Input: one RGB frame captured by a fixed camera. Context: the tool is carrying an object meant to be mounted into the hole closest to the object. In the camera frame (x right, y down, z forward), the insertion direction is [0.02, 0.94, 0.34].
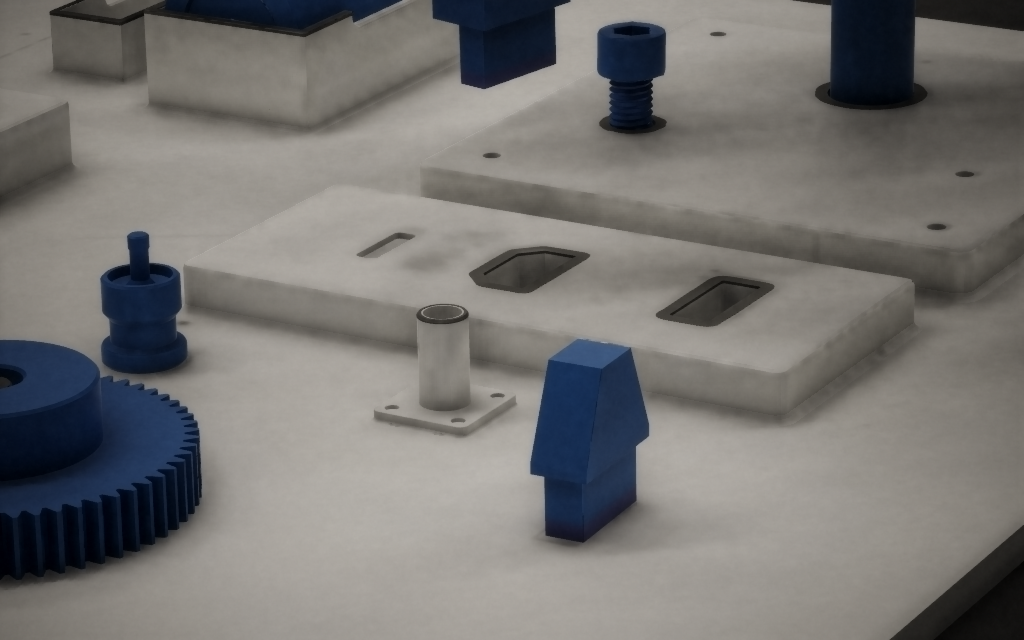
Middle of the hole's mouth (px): [524, 267]
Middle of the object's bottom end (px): [503, 72]
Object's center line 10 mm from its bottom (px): [502, 16]
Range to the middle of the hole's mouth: 69.7 cm
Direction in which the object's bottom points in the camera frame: [0.02, 0.93, 0.37]
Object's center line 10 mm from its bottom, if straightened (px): [502, 15]
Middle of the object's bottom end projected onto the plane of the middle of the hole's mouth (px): [507, 261]
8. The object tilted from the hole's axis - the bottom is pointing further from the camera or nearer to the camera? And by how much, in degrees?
1 deg further
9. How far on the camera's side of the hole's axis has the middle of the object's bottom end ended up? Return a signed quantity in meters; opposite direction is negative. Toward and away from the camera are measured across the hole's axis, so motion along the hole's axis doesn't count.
-0.003
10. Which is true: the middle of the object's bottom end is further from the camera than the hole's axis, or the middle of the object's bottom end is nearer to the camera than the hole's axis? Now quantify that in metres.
0.003 m further
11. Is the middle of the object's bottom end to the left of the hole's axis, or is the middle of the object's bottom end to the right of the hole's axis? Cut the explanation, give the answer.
Left
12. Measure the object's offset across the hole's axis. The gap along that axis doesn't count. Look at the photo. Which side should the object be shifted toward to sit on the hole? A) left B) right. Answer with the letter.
B
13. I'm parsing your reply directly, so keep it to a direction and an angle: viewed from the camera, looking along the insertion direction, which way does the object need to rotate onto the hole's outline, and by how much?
counterclockwise 14°
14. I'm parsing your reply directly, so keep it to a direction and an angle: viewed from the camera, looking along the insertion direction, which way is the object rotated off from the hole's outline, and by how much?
clockwise 14°
